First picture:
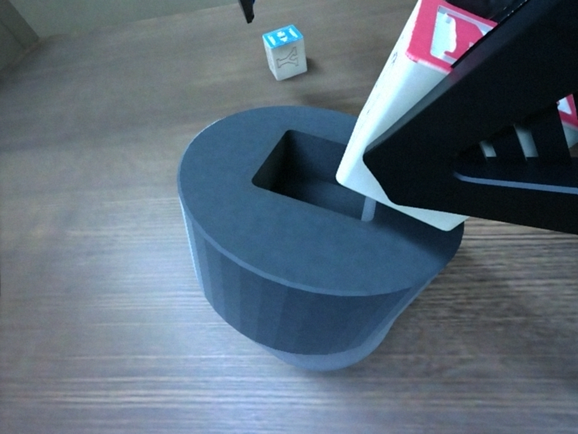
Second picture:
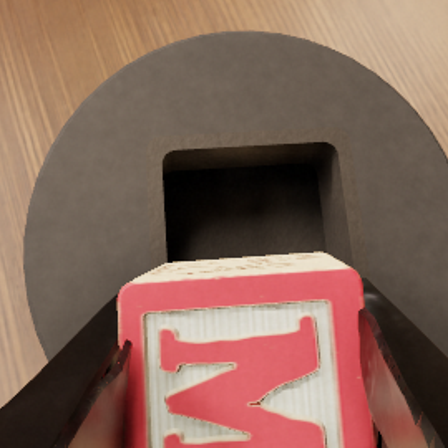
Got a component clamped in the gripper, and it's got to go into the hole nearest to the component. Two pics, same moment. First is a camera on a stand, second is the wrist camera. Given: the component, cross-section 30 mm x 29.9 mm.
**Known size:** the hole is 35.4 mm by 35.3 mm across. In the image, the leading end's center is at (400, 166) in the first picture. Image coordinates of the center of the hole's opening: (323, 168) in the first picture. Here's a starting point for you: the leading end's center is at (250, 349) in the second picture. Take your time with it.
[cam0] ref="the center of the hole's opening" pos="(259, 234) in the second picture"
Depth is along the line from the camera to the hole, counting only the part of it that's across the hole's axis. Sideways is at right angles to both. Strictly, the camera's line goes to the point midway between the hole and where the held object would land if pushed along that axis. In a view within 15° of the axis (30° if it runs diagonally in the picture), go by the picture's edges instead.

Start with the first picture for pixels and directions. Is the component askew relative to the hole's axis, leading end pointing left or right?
left
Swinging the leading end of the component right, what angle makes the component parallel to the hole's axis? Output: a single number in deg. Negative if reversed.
9
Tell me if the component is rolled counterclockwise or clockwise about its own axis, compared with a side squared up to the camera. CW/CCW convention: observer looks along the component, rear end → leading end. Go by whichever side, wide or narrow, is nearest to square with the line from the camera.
counterclockwise
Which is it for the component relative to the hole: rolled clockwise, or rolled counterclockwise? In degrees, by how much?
1 deg clockwise
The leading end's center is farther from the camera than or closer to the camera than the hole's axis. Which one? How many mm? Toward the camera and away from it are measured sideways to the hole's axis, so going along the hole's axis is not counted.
4 mm closer
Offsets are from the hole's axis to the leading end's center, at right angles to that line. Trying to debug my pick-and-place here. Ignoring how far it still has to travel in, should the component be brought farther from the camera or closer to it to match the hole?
Farther
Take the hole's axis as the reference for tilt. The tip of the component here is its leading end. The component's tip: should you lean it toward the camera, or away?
toward
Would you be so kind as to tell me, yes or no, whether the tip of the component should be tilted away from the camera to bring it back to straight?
No
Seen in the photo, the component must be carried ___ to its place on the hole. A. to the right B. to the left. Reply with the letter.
B
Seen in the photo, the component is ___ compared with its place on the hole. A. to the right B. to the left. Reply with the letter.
A
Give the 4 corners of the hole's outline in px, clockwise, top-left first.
(288, 128), (383, 155), (372, 223), (248, 183)
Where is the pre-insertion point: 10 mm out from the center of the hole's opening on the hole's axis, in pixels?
(330, 139)
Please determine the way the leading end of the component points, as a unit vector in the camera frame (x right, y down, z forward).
[-0.21, 0.52, 0.83]
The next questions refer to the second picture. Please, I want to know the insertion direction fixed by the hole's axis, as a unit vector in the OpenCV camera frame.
[-0.15, 0.31, 0.94]
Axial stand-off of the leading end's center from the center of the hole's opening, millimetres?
11 mm
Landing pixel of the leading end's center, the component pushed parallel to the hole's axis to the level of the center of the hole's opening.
(242, 347)
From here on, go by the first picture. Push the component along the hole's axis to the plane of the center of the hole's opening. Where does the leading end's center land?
(384, 197)
